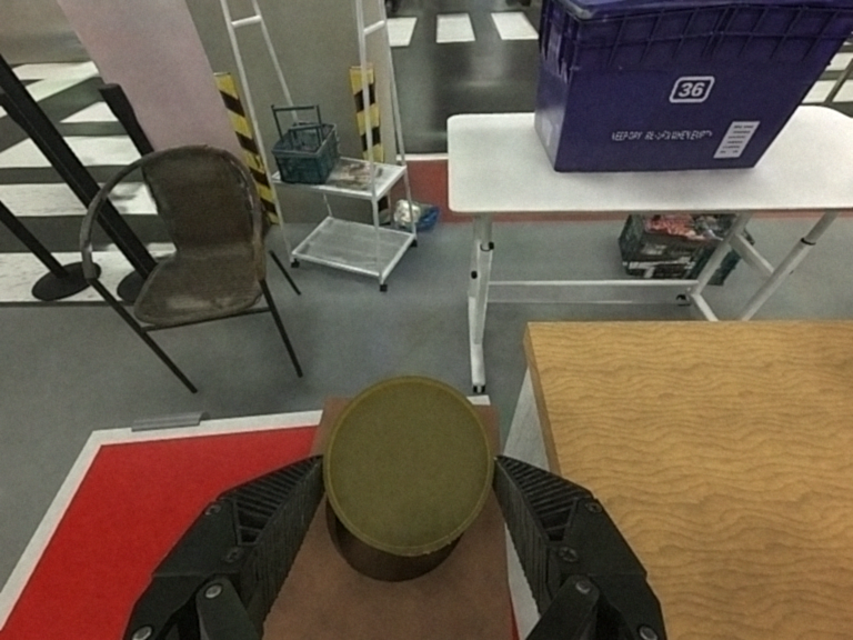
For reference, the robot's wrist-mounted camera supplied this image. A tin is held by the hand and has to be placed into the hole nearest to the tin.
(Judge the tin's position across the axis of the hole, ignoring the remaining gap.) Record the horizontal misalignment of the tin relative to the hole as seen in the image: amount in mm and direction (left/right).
9.7 mm right

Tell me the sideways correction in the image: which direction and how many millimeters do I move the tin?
Left, 9.7 mm

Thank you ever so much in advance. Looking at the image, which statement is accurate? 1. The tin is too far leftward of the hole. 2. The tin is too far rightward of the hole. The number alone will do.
2

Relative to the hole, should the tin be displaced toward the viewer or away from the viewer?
Toward the viewer

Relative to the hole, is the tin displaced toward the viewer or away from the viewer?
Away from the viewer

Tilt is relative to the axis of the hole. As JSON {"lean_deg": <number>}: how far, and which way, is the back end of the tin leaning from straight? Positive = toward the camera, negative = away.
{"lean_deg": 9.6}
